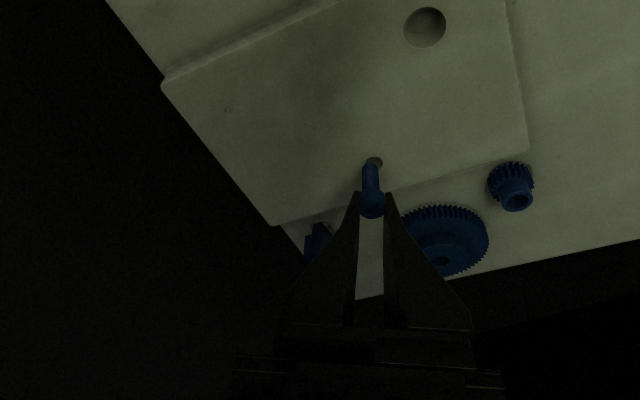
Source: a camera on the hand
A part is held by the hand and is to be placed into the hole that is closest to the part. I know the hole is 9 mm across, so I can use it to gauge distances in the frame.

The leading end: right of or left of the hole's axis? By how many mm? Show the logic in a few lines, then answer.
Leading end at (370, 169), hole at (374, 163)
Gap along the axis ≈ 10.1 mm
Pushed straight in, it lands at (369, 156)
Its miss has a component of 4.3 px left
Scale that way ≈ 1.95 px/mm
Offset = 4.3 / 1.95 = 2.2 mm
=> left, 2.2 mm
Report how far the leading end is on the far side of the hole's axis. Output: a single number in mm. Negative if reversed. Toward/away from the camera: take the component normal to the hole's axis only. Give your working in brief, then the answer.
Leading end at (370, 169), hole at (374, 163)
Gap along the axis ≈ 10.1 mm
Pushed straight in, it lands at (369, 156)
Its miss has a component of 7.6 px closer to the camera
Scale that way ≈ 1.5 px/mm
Offset = 7.6 / 1.5 = 5.1 mm
=> -5.1
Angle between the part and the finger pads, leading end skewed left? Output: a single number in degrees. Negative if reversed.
+3
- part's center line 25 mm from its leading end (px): (371, 205)
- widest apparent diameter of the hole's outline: 17 px
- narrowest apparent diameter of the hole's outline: 13 px
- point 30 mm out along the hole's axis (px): (376, 204)
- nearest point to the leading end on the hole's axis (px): (374, 176)
